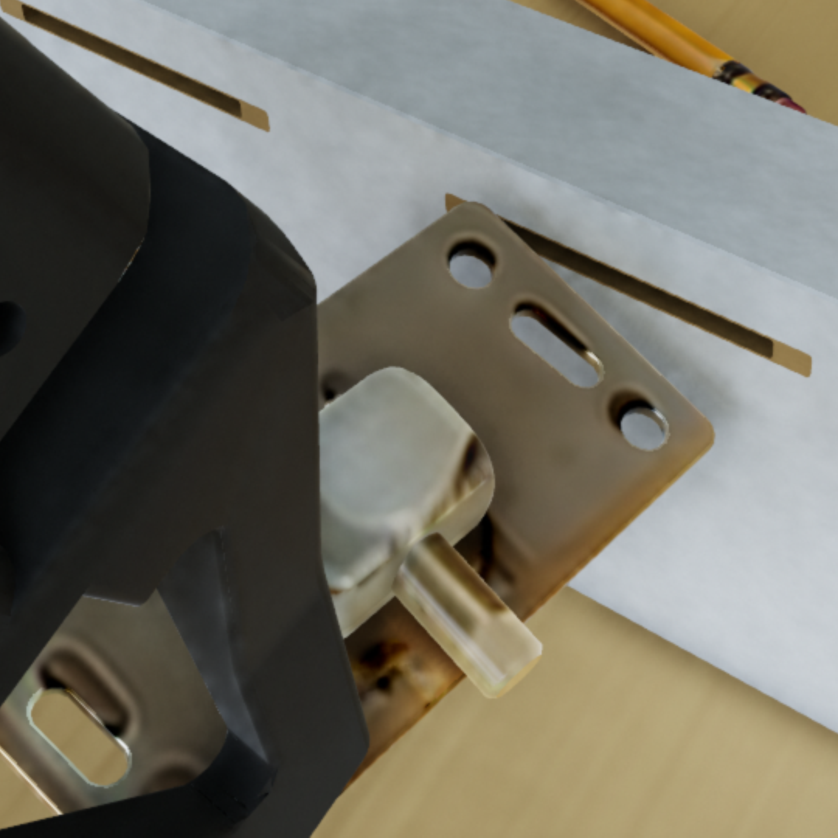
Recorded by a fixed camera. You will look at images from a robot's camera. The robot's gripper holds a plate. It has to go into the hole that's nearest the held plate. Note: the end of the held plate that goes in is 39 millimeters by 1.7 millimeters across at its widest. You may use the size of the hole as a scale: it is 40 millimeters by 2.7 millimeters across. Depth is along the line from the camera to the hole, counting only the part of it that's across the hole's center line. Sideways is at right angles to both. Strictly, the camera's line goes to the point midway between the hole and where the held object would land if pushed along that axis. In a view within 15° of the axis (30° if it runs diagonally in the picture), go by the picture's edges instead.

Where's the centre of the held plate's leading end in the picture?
(595, 311)
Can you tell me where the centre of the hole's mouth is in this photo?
(618, 280)
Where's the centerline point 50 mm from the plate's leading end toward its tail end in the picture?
(256, 588)
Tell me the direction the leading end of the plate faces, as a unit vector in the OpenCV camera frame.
[0.65, -0.50, 0.57]
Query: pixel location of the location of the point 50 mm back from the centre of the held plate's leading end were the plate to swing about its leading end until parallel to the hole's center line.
(286, 600)
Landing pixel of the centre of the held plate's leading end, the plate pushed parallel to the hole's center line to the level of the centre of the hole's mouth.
(625, 283)
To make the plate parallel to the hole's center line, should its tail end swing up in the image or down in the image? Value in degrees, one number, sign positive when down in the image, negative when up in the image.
3
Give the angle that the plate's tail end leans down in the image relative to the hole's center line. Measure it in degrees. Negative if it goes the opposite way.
-3
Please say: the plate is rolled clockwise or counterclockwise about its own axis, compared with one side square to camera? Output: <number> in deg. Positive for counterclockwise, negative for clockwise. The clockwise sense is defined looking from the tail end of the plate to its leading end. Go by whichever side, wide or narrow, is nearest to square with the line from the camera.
14
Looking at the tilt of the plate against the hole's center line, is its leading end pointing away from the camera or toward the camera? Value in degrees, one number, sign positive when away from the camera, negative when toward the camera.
-4
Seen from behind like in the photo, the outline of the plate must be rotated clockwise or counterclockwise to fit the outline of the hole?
counterclockwise
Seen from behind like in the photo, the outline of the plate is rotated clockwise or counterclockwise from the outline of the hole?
clockwise
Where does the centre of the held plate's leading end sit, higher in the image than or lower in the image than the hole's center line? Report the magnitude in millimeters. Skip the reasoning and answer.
Lower, 0.7 mm
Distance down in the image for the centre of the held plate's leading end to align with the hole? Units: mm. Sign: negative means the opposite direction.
-0.7
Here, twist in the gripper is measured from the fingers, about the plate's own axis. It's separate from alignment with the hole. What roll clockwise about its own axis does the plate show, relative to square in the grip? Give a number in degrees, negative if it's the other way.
23
